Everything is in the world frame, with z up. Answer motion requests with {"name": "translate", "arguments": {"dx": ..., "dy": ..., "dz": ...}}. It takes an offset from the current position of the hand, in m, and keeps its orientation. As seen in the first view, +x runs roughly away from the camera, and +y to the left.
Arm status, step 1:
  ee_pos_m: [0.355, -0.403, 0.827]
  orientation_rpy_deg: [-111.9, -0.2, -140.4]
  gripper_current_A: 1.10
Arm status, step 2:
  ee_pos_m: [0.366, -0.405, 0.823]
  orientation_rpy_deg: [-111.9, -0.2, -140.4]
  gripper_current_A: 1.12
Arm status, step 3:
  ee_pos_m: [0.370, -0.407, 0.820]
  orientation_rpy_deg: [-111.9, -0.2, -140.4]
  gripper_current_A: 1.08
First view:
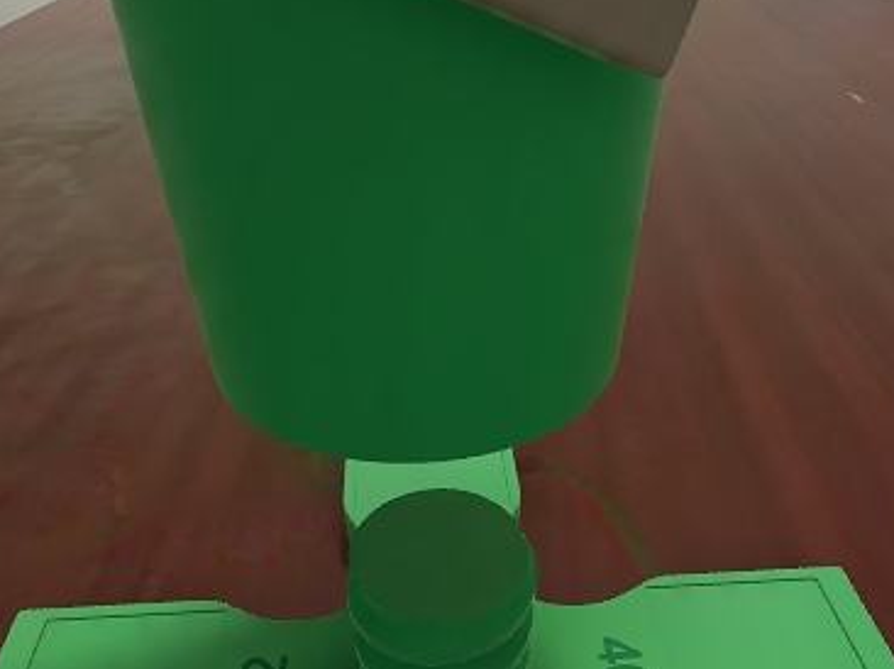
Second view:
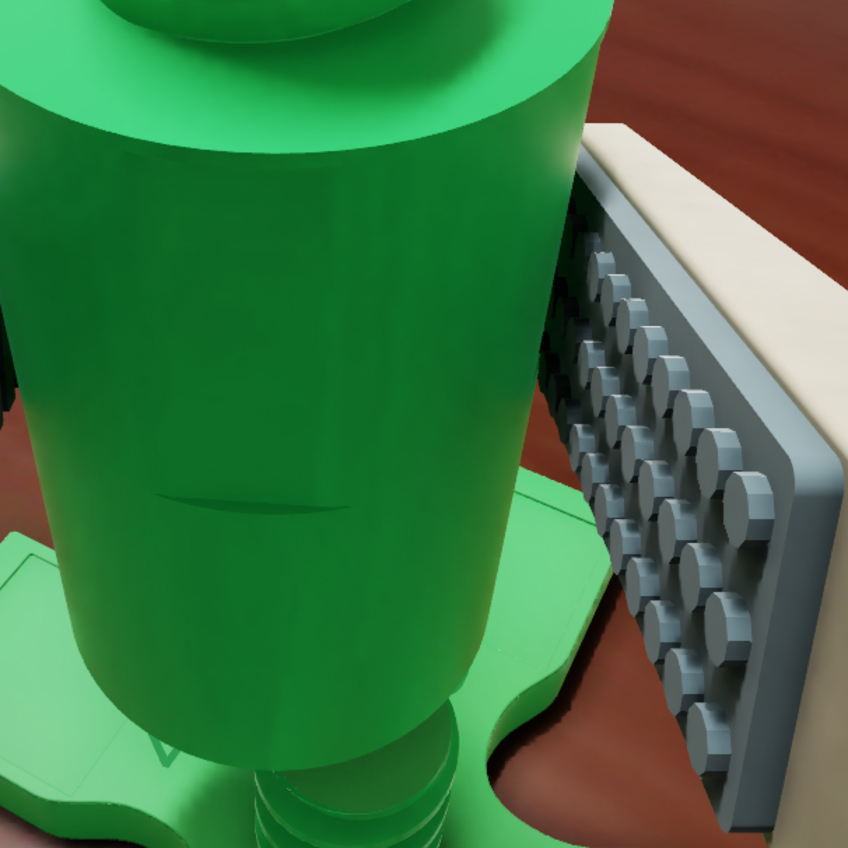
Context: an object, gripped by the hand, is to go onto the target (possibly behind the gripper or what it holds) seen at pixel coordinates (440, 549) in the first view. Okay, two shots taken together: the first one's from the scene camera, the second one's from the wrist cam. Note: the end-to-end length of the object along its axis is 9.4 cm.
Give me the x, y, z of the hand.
[0.370, -0.407, 0.820]
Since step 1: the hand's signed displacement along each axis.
[0.015, -0.004, -0.007]
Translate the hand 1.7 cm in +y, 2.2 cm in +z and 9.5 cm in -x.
{"name": "translate", "arguments": {"dx": -0.095, "dy": 0.017, "dz": 0.022}}
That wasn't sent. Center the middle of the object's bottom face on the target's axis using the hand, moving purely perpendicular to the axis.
{"name": "translate", "arguments": {"dx": -0.008, "dy": -0.003, "dz": 0.000}}
